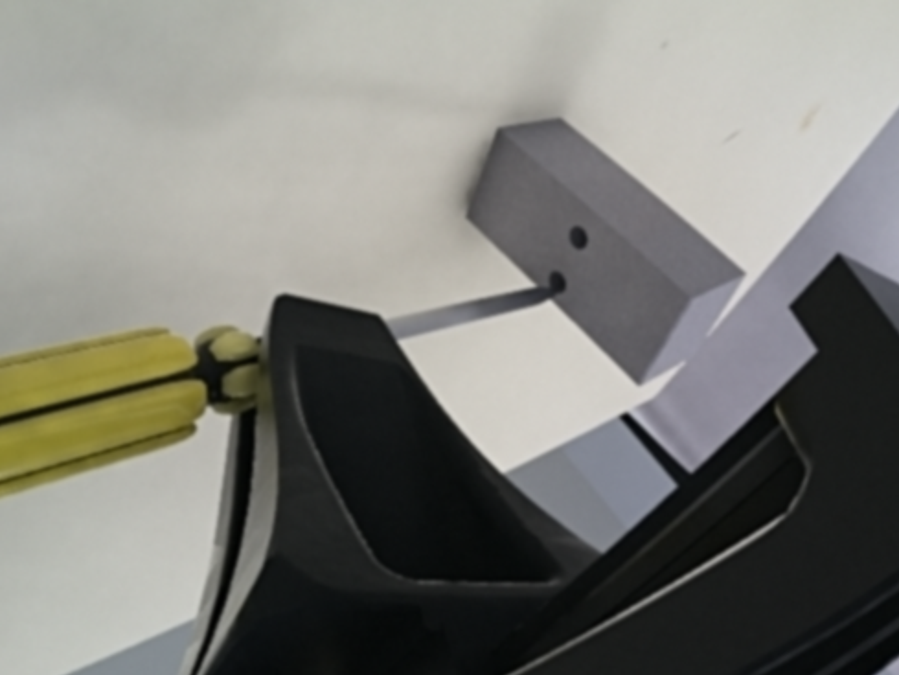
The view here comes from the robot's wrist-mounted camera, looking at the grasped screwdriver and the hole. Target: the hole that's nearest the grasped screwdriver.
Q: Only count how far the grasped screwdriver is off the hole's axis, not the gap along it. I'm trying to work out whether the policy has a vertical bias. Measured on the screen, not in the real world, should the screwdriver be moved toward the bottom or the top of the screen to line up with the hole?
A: Top
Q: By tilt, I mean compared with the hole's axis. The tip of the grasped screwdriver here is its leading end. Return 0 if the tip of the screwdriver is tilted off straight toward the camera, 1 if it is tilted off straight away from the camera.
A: 1
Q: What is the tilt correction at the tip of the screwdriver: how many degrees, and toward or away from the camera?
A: 13° toward the camera
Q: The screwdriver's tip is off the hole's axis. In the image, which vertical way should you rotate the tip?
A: Up
